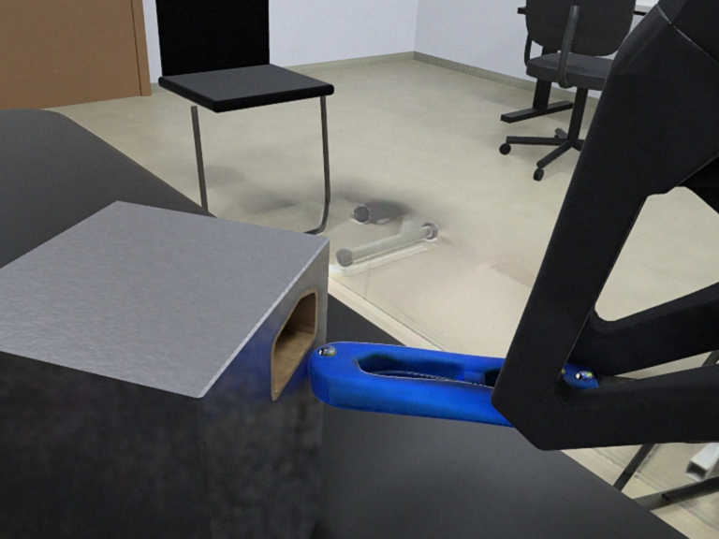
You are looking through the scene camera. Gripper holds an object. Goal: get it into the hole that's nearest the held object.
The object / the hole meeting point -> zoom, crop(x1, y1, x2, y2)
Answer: crop(190, 149, 580, 539)
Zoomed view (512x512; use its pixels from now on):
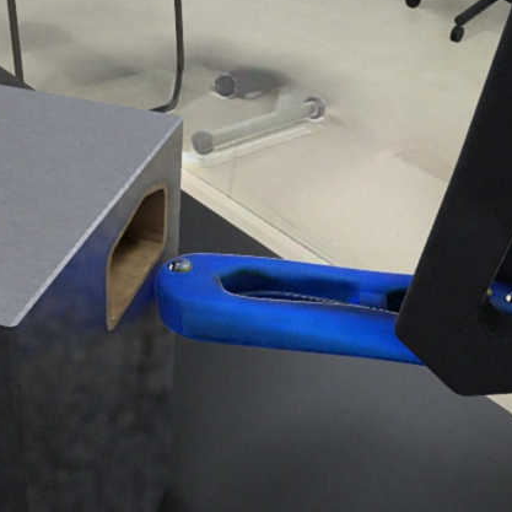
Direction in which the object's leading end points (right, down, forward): [-0.96, -0.06, 0.27]
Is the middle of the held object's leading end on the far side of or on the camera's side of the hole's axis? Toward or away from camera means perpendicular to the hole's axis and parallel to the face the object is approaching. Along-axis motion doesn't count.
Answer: Far side
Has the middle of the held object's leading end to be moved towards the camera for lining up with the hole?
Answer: Yes
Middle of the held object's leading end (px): (158, 288)
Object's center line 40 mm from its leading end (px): (388, 311)
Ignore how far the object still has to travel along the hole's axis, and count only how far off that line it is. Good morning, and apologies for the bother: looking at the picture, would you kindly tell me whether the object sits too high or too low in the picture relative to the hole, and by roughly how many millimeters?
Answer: Too low, by 6.5 mm
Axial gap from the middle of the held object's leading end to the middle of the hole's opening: 0.9 mm
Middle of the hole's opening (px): (139, 244)
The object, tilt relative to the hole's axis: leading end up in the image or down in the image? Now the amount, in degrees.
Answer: Down, 6.3°
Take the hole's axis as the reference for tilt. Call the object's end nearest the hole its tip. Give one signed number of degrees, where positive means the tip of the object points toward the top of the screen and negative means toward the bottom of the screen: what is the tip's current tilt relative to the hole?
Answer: -6.3
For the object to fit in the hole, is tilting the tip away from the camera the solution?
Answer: No
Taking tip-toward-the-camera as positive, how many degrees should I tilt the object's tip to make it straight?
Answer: 3.7 degrees
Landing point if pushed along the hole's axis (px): (153, 287)
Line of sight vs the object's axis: 71.1°
